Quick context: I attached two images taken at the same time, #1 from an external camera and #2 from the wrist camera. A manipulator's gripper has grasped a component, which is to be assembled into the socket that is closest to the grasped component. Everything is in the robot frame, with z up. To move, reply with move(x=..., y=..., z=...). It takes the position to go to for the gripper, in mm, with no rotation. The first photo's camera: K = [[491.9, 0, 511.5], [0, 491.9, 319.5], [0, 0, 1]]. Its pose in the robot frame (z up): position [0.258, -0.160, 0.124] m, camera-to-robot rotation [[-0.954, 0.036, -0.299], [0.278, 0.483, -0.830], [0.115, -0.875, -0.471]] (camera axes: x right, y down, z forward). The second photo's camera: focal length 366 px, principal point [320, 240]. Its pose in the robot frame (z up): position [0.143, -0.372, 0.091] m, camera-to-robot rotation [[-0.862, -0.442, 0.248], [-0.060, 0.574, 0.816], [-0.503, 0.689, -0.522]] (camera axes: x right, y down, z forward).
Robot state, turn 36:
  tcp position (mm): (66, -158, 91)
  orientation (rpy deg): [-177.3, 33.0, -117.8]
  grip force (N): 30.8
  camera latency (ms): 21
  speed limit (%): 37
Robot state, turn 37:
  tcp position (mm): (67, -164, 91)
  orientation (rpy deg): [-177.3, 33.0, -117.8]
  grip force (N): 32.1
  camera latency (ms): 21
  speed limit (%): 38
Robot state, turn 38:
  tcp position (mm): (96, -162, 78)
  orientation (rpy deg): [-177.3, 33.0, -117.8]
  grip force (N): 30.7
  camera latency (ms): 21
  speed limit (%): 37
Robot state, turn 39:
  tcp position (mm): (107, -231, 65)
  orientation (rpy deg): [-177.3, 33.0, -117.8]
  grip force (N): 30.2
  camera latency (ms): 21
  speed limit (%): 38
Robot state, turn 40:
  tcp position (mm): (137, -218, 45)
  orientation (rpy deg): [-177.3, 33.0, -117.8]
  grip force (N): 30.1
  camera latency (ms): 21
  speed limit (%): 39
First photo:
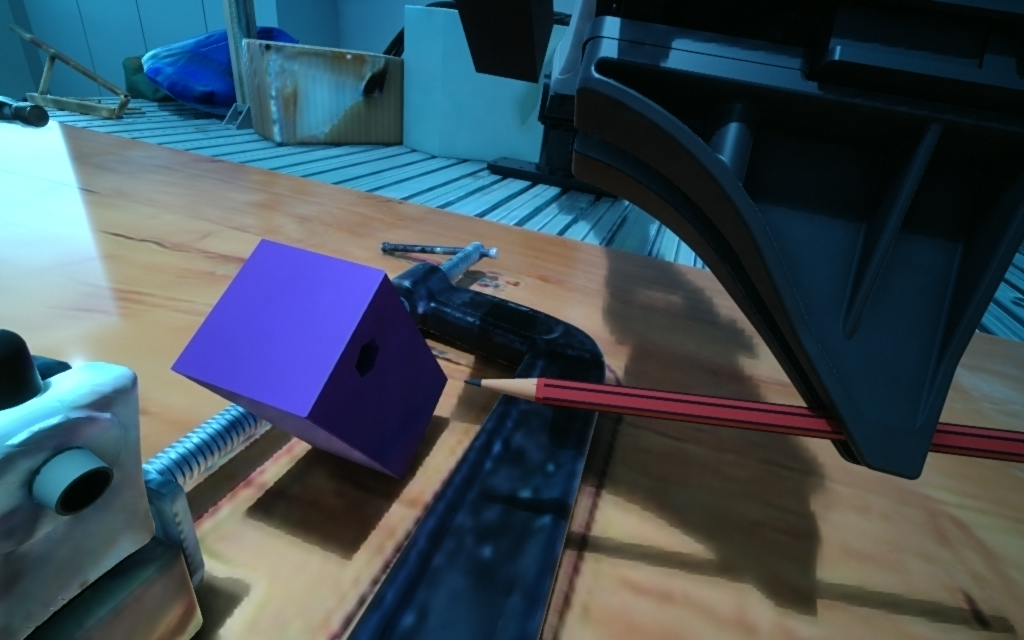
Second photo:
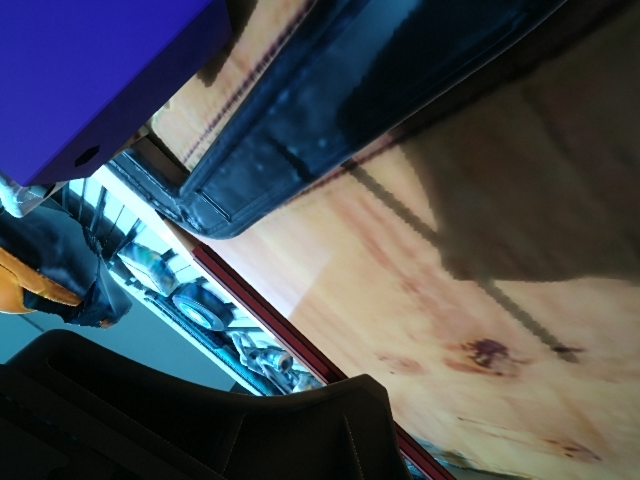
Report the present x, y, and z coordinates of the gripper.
(137, -218, 45)
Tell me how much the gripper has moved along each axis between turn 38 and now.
(41, -56, -33)
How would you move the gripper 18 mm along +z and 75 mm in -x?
move(x=62, y=-218, z=63)
